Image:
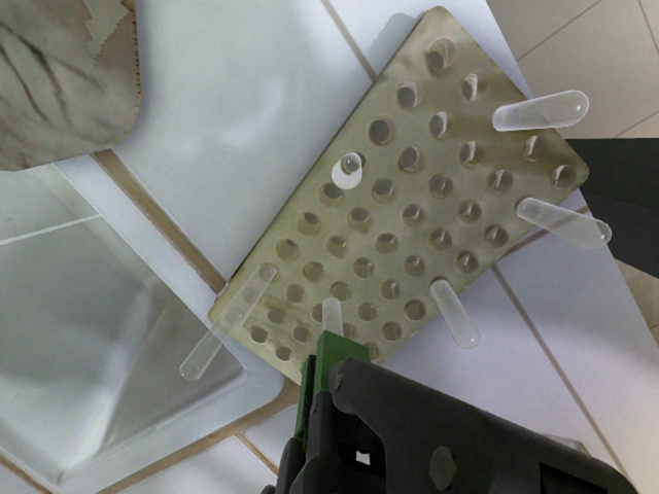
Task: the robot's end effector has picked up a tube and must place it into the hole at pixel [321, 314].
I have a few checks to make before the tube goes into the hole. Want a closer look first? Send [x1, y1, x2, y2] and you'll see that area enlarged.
[290, 270, 400, 380]
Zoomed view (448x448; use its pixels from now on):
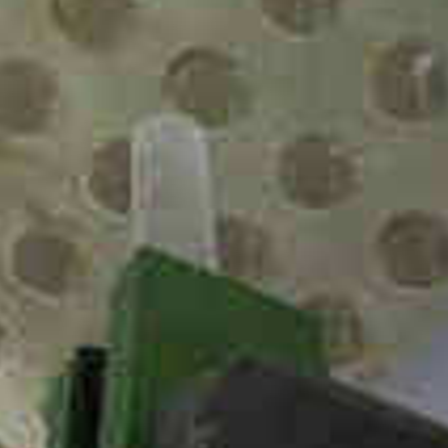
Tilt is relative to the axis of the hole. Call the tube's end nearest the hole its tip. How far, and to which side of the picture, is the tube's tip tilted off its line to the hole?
7° to the left
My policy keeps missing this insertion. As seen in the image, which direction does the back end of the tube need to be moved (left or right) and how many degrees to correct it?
Left, 7 degrees
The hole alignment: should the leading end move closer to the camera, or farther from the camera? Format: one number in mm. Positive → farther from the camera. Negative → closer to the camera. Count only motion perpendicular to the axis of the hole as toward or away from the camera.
9.3
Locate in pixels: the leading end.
[167, 142]
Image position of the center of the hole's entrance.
[126, 182]
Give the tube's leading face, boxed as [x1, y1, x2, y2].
[130, 110, 204, 174]
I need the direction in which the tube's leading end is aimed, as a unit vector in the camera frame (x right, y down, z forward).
[-0.03, -0.35, 0.94]
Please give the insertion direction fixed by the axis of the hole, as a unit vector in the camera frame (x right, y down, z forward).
[0.09, -0.34, 0.94]
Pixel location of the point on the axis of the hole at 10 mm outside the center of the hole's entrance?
[118, 218]
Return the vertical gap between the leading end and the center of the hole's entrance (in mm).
1.3
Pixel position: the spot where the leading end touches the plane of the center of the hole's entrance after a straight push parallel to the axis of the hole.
[168, 138]
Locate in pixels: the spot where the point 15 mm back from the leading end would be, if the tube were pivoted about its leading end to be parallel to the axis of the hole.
[158, 197]
